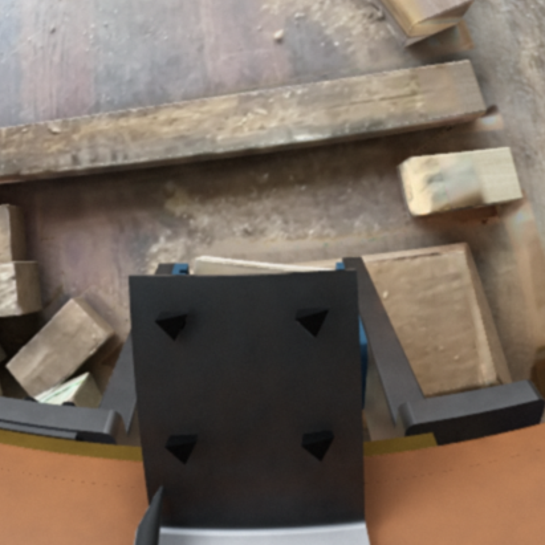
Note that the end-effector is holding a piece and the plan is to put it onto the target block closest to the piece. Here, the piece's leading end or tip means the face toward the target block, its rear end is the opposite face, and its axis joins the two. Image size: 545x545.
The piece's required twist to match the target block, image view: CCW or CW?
CCW
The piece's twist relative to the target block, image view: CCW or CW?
CW
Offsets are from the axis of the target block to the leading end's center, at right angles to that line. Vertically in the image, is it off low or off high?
High
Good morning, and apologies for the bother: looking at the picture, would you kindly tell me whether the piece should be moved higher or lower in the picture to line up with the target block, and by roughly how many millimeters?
Lower, by 18.5 mm
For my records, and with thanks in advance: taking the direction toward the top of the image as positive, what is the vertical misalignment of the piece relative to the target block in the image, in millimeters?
+18.5 mm
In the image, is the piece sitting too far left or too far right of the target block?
Left
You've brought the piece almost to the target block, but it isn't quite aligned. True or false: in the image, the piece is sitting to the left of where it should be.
True
